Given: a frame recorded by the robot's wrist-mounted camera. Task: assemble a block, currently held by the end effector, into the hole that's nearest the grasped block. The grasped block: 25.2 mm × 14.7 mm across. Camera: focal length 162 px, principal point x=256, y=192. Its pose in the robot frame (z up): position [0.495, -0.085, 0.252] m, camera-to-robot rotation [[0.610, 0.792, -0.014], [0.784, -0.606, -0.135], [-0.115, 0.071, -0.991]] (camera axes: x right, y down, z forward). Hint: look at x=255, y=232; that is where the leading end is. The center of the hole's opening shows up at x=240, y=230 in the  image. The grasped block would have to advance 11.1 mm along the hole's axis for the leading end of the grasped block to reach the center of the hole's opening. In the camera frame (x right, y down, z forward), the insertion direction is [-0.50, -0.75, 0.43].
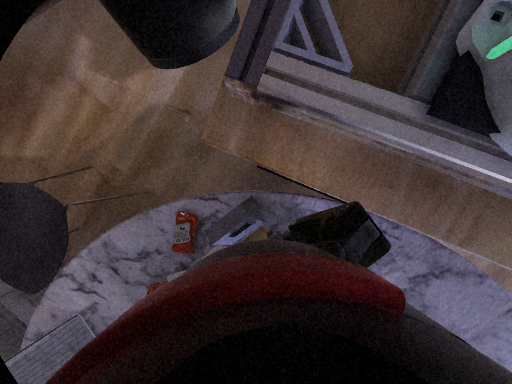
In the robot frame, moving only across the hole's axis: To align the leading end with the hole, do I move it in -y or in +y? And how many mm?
12.3 mm -y
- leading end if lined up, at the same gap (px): x=245, y=239
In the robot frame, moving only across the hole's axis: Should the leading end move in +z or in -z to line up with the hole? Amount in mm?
Can't tell exactly from this view: probably between 2.0 mm -z and 10.0 mm +z. I'd look again from closer, or from another side.
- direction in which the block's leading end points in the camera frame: [-0.51, -0.72, 0.46]
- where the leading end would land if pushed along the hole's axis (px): x=250, y=224
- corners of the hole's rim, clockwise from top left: x=227, y=236, x=246, y=223, x=252, y=224, x=234, y=237
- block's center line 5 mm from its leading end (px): x=258, y=236
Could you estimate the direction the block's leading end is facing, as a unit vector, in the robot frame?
[-0.89, -0.03, -0.45]
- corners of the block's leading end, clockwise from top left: x=244, y=239, x=261, y=225, x=266, y=226, x=250, y=239
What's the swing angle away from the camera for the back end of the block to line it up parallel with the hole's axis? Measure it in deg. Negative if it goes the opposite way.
1.9
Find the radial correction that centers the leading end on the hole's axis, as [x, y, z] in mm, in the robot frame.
[-2.3, -12.3, 4.8]
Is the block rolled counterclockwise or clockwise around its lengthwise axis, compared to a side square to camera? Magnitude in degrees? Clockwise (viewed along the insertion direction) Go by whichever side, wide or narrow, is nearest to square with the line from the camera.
21.2° counterclockwise
